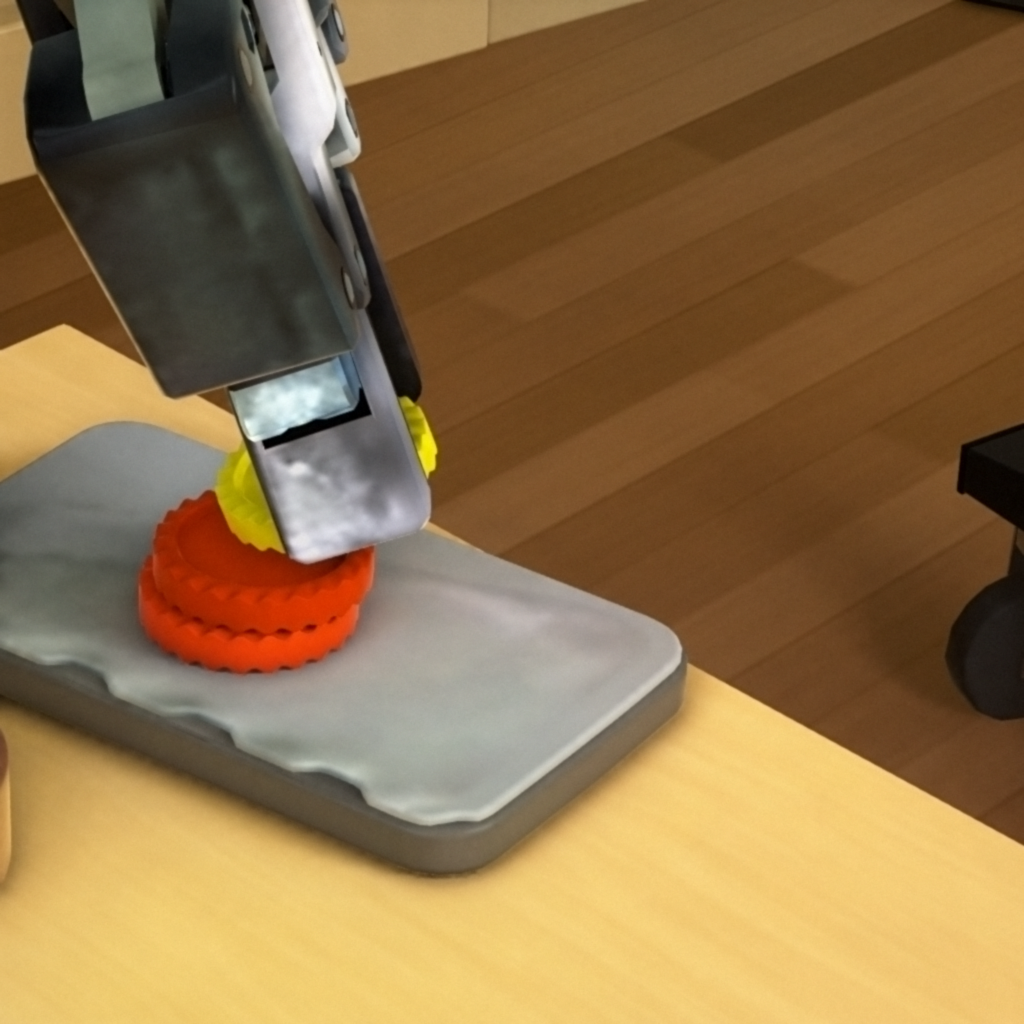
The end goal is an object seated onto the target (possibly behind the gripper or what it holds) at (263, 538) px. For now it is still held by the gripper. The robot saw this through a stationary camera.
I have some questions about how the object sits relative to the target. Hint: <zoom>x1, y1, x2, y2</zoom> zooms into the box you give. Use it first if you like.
<zoom>0, 130, 600, 730</zoom>
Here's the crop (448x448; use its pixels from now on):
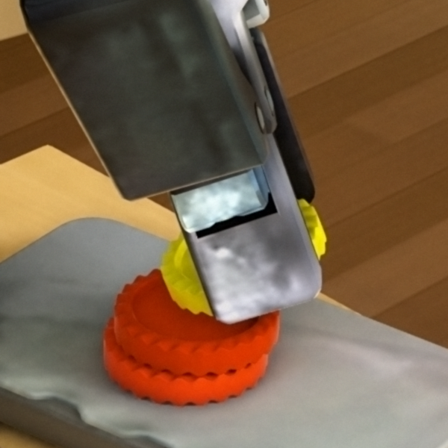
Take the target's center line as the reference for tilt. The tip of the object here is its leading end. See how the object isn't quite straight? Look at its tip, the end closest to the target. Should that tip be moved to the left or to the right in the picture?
Left
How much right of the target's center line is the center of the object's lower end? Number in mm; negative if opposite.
9.8
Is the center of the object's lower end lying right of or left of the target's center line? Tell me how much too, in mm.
9.8 mm right
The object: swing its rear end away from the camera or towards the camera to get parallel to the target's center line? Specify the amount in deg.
1° away
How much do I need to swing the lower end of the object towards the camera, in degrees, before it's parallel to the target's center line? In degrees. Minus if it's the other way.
1
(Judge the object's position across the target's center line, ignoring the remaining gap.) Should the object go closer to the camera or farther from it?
Closer
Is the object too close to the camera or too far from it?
Too far
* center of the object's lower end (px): [248, 266]
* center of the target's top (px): [197, 304]
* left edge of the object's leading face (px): [170, 289]
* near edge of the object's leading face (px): [248, 311]
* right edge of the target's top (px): [280, 306]
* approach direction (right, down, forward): [-0.04, 0.85, 0.52]
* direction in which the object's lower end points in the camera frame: [0.31, 0.79, 0.52]
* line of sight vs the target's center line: 58°
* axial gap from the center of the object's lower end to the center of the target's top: 8.2 mm
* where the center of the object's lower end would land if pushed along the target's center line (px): [247, 302]
